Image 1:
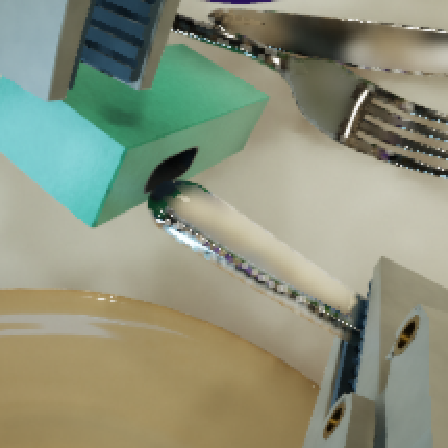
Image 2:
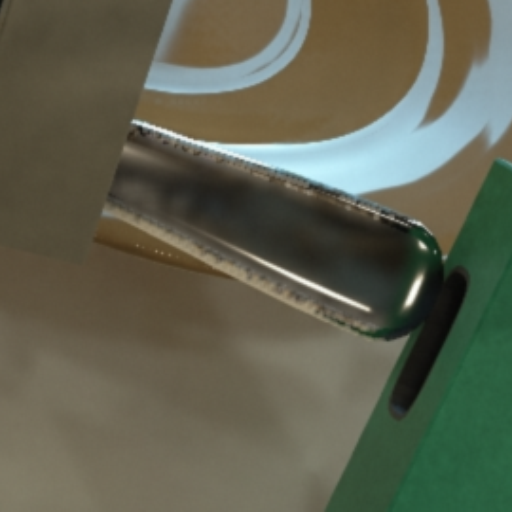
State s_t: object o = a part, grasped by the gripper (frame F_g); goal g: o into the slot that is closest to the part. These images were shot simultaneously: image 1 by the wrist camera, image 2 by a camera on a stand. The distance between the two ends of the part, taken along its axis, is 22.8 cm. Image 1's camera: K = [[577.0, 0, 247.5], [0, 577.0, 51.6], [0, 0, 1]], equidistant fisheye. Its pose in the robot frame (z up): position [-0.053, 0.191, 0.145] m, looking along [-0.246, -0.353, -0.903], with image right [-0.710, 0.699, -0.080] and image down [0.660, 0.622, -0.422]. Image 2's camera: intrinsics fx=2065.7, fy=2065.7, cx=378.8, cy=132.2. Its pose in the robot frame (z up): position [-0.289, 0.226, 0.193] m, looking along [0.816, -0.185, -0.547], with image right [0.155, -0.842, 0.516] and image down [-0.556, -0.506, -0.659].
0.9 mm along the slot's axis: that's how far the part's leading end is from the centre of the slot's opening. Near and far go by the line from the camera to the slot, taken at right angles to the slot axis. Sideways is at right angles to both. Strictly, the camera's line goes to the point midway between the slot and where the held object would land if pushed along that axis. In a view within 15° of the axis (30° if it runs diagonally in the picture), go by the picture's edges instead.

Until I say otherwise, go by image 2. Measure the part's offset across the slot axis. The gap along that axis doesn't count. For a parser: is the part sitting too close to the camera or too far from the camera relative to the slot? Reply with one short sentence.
It is too far from the camera.

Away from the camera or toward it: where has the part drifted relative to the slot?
Away from it

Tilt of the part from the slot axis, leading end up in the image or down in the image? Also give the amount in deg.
0 degrees

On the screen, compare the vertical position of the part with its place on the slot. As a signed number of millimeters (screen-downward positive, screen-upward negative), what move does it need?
+6.6 mm

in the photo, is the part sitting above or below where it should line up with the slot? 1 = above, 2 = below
1
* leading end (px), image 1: [157, 189]
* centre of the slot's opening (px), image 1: [173, 168]
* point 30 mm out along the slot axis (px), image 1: [274, 235]
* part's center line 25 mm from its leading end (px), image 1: [243, 248]
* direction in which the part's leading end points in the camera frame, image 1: [-0.82, -0.49, 0.29]
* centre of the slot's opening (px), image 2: [429, 343]
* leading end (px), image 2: [433, 297]
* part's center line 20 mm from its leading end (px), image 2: [317, 248]
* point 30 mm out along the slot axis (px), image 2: [251, 269]
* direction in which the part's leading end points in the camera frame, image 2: [0.86, 0.39, 0.33]
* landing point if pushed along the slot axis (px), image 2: [438, 299]
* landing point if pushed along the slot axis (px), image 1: [154, 186]
